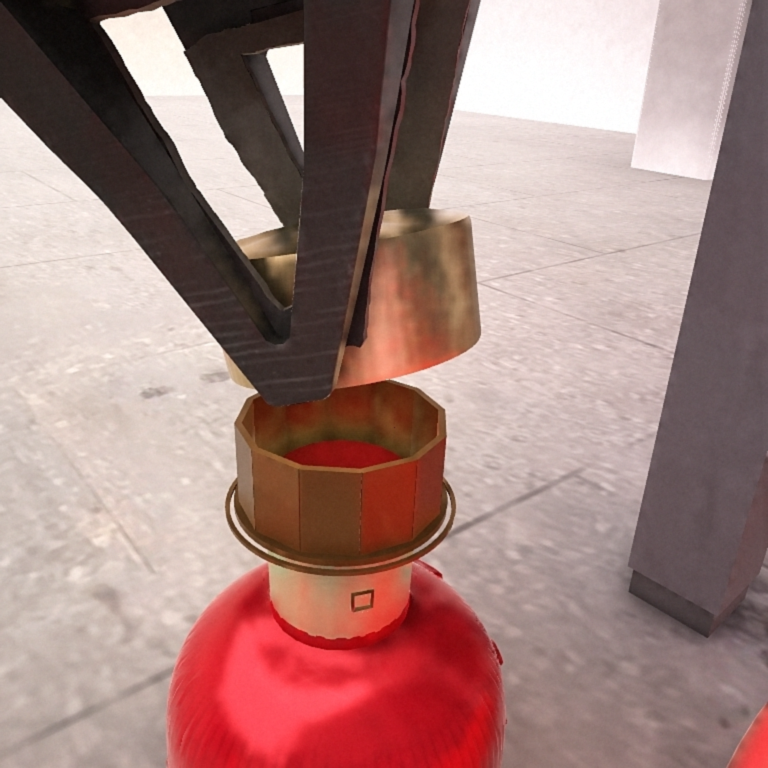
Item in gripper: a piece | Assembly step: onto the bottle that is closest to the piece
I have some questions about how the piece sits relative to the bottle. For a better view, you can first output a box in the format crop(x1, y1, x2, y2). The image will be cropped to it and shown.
crop(90, 200, 550, 660)
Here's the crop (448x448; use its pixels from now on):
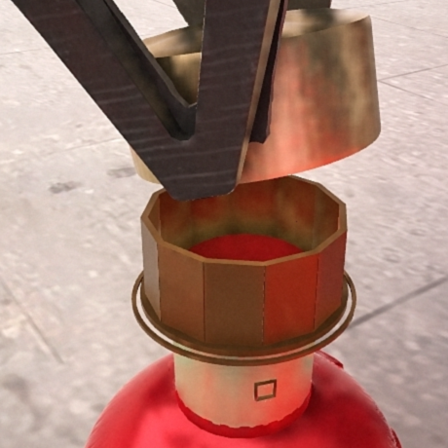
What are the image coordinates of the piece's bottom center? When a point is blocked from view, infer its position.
(258, 147)
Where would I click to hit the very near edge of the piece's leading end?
(255, 183)
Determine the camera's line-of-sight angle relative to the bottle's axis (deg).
62.2 degrees
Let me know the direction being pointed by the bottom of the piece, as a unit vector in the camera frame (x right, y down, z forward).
[0.16, 0.95, 0.29]
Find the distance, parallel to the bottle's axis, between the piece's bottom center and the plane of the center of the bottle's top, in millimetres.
14.3 mm
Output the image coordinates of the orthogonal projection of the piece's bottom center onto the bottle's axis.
(246, 144)
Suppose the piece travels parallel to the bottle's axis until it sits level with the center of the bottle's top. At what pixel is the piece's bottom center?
(257, 212)
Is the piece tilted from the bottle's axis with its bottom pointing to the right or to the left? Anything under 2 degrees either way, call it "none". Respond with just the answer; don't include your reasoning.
right
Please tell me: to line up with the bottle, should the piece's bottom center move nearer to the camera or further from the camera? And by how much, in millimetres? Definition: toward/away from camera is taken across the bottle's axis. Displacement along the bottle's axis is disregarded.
further, 1.1 mm
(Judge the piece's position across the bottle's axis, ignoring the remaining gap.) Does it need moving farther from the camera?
Yes.
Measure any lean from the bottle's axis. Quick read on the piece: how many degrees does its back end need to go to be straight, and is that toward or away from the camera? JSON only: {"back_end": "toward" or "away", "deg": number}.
{"back_end": "toward", "deg": 8.9}
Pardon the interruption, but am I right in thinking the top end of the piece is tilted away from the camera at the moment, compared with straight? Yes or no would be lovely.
Yes
